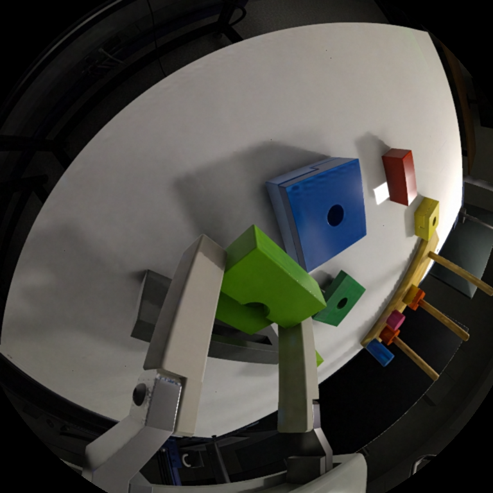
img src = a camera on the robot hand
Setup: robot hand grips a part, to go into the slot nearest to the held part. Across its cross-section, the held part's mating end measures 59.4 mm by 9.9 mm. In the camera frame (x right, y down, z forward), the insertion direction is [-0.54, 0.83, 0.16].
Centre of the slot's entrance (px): (239, 334)
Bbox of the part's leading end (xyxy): [180, 286, 251, 335]
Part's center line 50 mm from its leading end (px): (278, 273)
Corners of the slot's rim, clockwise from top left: (201, 319), (267, 336), (272, 345), (203, 331)
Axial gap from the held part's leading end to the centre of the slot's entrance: 8.3 mm
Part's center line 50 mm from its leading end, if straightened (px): (261, 252)
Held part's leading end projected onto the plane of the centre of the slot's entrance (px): (213, 322)
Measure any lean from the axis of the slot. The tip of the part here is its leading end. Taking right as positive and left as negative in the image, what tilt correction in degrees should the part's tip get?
17°
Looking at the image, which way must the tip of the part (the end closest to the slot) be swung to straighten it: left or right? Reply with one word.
right
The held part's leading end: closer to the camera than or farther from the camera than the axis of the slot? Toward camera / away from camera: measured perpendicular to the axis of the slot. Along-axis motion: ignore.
Closer
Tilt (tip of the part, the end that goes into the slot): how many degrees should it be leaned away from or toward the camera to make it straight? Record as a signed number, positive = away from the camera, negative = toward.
-11°
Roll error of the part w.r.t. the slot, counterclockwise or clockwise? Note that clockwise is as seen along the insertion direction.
Clockwise
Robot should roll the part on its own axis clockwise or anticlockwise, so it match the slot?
anticlockwise
